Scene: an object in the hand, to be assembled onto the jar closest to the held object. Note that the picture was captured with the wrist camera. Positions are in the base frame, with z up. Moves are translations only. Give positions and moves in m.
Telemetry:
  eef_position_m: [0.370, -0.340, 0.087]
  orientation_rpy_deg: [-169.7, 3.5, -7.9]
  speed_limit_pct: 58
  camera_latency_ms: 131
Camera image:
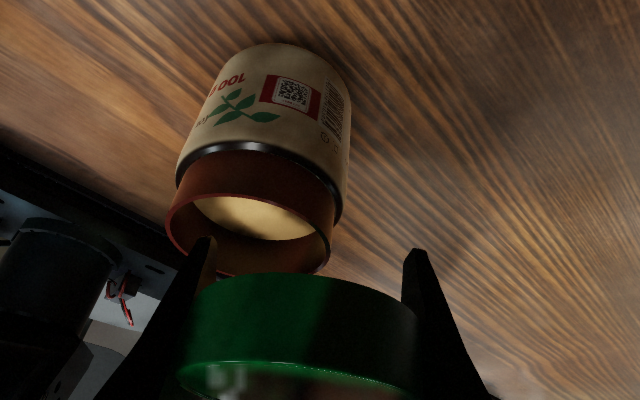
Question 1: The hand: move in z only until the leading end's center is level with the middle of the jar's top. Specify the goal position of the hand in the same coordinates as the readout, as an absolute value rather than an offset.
[0.370, -0.340, 0.060]
